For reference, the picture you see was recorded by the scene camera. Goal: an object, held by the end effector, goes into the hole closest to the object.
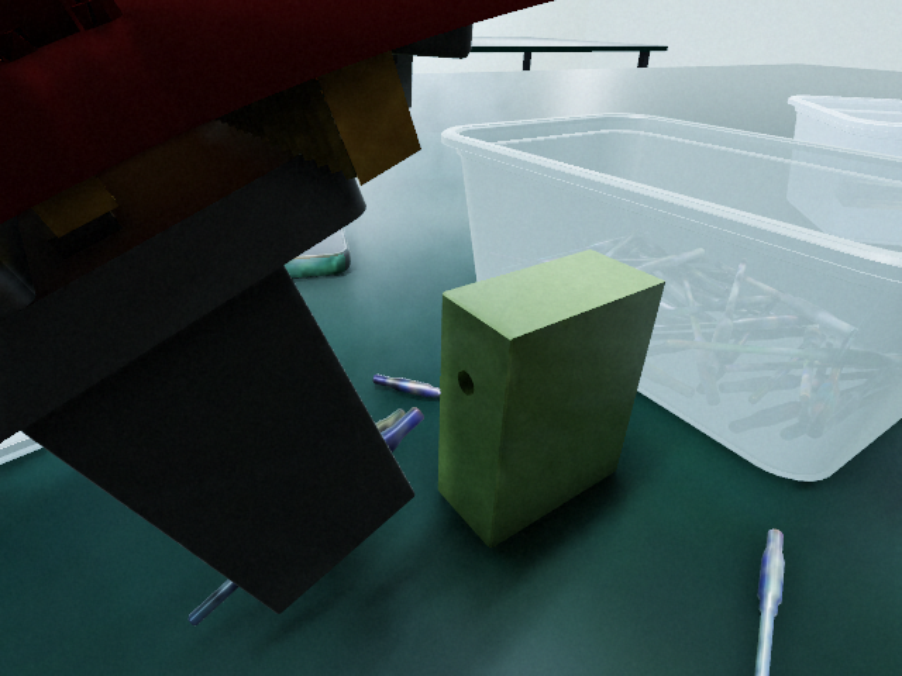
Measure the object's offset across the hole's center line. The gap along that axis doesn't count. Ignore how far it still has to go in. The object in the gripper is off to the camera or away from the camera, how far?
Away from the camera, 0.9 mm.

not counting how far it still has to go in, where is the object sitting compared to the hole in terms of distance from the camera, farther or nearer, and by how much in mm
farther, 0.9 mm

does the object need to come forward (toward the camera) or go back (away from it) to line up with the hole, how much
forward, 0.9 mm

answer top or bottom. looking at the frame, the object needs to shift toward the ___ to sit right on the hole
top

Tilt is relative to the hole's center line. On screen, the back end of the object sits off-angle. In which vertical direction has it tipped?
Down

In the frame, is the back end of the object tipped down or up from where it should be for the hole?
down

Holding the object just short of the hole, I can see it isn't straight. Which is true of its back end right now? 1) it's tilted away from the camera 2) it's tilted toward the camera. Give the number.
1

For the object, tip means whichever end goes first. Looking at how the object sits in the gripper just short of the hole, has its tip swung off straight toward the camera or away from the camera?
Its tip has swung 16° toward the camera.
